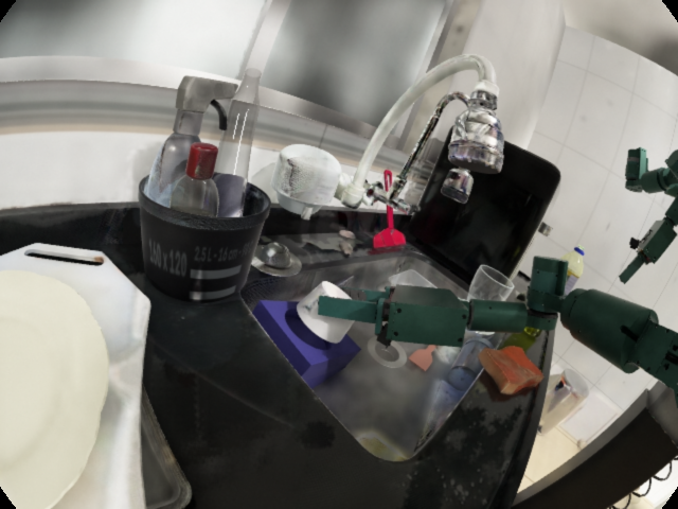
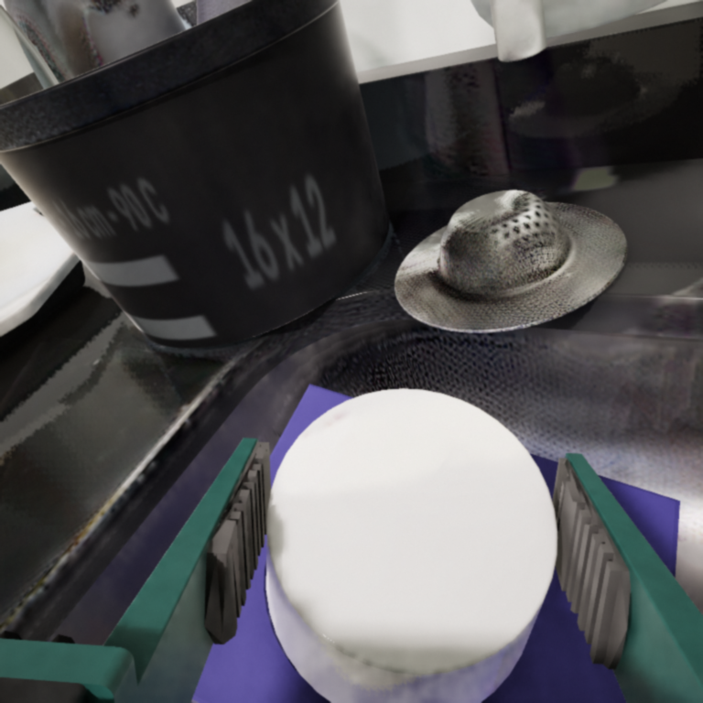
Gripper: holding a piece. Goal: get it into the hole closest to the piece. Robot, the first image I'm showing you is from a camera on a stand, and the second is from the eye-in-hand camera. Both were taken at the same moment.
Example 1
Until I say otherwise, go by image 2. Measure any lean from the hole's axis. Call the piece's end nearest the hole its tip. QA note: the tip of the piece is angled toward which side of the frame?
Left
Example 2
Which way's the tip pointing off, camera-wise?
Away from the camera.
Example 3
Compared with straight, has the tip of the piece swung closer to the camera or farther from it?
farther
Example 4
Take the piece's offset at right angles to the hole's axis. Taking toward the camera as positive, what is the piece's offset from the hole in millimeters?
5 mm
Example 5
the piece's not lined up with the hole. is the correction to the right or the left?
to the left
